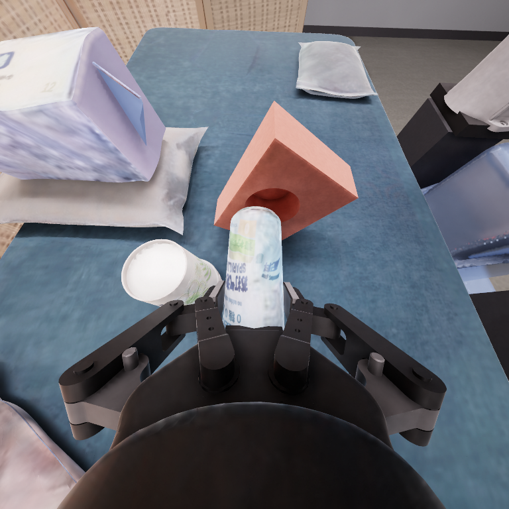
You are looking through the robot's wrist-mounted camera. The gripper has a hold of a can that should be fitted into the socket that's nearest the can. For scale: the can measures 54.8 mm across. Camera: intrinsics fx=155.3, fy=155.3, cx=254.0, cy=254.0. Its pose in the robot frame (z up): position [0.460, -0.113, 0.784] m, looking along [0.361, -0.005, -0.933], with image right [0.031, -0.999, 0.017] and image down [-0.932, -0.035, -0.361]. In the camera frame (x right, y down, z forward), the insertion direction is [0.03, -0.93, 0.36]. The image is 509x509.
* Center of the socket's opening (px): (271, 208)
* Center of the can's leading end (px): (255, 219)
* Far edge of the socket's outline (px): (270, 223)
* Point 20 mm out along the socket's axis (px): (271, 225)
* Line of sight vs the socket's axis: 52.5 degrees
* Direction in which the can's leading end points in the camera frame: [0.03, -0.95, 0.32]
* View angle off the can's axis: 58.5 degrees
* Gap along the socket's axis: 6 mm
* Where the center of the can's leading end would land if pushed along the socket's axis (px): (256, 214)
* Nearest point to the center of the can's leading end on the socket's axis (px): (271, 213)
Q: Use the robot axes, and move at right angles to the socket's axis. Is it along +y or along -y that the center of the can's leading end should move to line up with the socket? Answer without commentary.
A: -y
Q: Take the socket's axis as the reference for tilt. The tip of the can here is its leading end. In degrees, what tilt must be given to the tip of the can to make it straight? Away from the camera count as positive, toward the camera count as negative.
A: +2.5°
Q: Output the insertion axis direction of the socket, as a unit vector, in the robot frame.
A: [1.00, 0.00, 0.00]
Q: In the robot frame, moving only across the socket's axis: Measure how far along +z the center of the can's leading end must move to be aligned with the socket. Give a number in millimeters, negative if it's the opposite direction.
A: 11
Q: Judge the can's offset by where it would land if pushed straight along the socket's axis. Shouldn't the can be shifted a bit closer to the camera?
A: Yes
